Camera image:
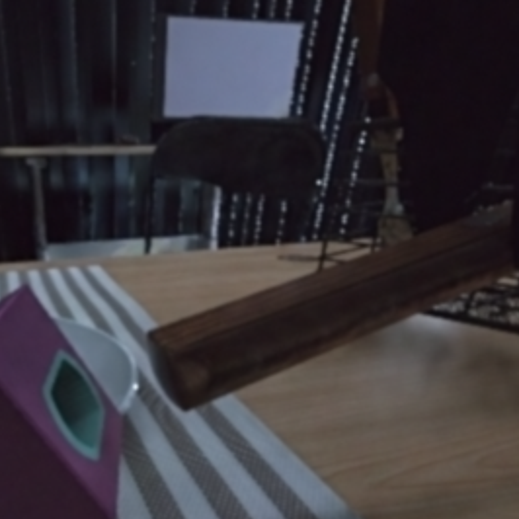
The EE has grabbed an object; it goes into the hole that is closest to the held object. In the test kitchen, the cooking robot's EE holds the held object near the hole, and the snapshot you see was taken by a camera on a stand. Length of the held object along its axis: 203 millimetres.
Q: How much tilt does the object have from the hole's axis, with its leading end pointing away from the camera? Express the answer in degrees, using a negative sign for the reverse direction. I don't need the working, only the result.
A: -18
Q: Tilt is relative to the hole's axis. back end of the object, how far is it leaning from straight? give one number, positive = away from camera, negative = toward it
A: +18°
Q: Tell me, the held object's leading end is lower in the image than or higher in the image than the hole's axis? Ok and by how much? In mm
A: 2.3 mm lower
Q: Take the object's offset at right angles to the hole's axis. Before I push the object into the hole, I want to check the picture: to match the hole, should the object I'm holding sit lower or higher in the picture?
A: higher
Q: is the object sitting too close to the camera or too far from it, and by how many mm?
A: too far from the camera, 2.0 mm
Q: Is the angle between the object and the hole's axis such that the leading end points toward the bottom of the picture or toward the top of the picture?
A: Up
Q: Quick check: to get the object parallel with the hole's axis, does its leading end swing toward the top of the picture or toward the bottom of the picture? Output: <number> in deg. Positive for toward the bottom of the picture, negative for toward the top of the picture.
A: 8
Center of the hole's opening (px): (77, 401)
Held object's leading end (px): (154, 374)
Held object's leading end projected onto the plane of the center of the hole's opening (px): (87, 410)
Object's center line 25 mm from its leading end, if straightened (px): (289, 301)
